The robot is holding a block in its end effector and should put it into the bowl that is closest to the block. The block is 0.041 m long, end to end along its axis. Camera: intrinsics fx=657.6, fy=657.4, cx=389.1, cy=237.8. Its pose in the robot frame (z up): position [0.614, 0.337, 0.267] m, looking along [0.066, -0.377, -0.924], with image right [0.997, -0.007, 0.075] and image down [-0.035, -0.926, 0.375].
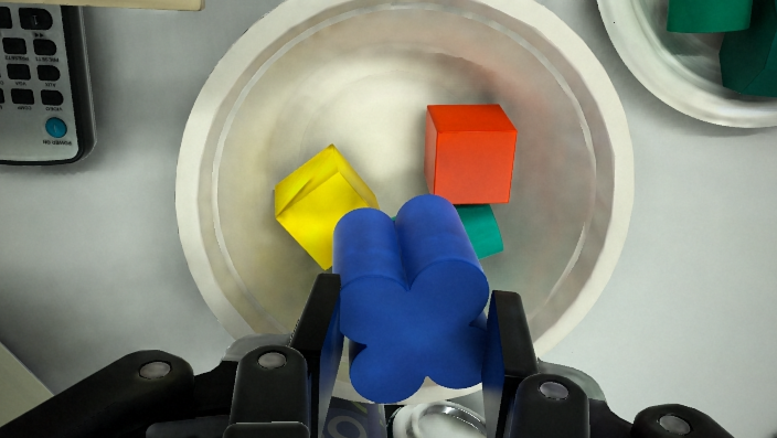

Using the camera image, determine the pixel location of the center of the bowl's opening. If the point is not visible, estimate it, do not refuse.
(409, 213)
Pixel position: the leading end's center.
(402, 257)
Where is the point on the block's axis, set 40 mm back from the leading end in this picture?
(416, 334)
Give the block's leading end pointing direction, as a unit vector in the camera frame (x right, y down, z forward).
[-0.07, -0.42, 0.91]
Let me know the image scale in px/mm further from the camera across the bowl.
2.8
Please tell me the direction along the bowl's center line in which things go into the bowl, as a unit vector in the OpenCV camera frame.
[-0.07, -0.38, 0.92]
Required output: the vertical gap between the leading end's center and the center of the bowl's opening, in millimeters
34.2 mm
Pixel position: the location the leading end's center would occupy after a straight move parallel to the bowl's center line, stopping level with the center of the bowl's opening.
(392, 216)
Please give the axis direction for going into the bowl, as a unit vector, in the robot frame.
[0.00, 0.00, -1.00]
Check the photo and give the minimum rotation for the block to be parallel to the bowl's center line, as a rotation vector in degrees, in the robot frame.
[-3, 0, 0]
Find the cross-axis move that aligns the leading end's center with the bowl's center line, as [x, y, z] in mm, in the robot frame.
[5.6, 0.9, 0.0]
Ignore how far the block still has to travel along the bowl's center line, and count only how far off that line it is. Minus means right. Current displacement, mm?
5.7 mm
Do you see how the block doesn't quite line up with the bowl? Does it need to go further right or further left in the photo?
It needs to go further right.
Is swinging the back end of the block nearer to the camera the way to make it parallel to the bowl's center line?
yes
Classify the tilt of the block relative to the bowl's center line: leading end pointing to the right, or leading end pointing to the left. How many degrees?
right, 1°
